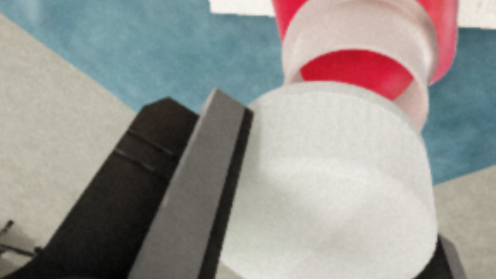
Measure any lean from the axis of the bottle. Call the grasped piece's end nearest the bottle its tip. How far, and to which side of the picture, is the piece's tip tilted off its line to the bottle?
2° to the left
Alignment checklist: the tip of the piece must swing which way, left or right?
right
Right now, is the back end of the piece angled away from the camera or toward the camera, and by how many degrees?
Toward the camera, 4 degrees
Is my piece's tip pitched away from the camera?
Yes.
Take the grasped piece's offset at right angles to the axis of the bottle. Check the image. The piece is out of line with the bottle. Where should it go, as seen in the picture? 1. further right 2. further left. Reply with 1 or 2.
1
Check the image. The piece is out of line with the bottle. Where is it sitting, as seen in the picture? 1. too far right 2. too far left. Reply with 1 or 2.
2
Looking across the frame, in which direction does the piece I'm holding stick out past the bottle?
To the left.
